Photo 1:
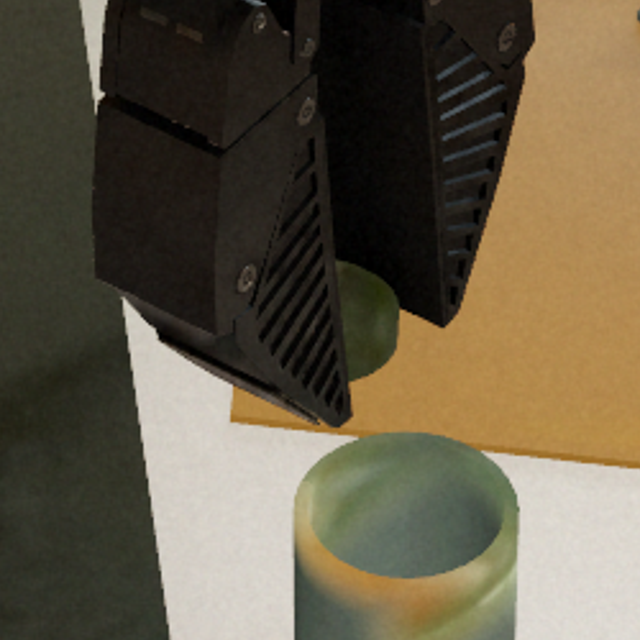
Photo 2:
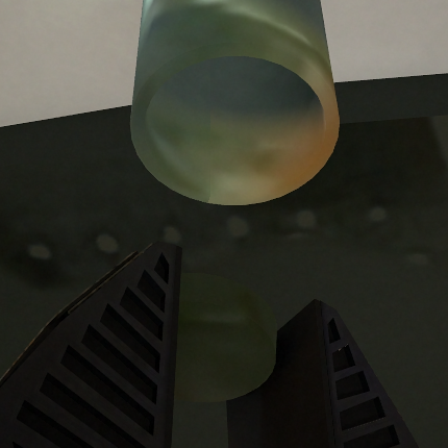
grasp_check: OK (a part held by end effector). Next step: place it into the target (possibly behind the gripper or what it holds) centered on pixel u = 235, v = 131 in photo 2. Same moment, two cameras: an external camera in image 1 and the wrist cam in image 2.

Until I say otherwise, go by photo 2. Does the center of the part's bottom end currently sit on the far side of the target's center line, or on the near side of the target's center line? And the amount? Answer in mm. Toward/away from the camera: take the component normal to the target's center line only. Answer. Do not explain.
15.1 mm to the far side
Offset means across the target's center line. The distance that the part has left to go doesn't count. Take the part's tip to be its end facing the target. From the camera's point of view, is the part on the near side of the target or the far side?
The far side.
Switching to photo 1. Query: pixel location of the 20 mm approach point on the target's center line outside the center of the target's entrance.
(407,422)
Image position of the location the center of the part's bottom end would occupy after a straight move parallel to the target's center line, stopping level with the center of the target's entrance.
(319,476)
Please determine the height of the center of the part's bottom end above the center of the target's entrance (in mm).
32.2
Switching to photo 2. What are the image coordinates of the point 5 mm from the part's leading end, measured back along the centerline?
(196,348)
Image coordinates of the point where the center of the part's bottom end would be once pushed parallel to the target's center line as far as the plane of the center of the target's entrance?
(201,192)
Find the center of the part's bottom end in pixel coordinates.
(199,324)
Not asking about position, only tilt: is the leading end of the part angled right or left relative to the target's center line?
right
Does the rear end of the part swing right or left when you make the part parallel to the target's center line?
right
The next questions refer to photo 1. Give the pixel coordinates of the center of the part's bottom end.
(319,337)
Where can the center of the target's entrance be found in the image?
(406,508)
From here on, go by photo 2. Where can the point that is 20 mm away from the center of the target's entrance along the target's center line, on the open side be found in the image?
(237,208)
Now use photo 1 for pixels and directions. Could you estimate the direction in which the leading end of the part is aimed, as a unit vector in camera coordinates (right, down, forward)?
[-0.02, 0.77, 0.63]
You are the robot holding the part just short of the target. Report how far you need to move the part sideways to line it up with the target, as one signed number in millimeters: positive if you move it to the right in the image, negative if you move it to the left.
+14.5 mm
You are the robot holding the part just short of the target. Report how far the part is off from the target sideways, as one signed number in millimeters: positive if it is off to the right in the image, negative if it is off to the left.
-14.5 mm
